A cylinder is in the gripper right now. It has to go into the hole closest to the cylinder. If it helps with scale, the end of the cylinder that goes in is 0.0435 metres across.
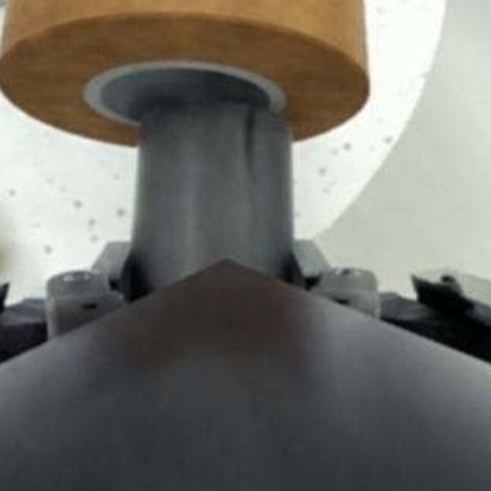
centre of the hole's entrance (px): (185, 102)
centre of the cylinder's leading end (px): (215, 127)
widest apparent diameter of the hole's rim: 170 px
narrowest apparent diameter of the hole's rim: 60 px
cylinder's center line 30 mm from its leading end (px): (213, 234)
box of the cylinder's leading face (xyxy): [139, 100, 292, 149]
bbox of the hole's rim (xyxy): [100, 68, 269, 128]
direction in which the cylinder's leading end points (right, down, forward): [0.01, -0.92, 0.38]
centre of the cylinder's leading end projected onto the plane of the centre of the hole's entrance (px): (215, 123)
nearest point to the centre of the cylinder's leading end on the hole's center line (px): (185, 107)
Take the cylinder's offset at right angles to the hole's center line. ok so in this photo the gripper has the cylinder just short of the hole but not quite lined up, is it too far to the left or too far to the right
too far to the right
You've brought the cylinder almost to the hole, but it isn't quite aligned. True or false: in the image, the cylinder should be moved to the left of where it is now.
True
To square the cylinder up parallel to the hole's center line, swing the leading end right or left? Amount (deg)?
0°
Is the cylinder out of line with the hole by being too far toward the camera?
No
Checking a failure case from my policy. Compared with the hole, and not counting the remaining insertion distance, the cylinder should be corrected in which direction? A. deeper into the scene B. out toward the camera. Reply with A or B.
B
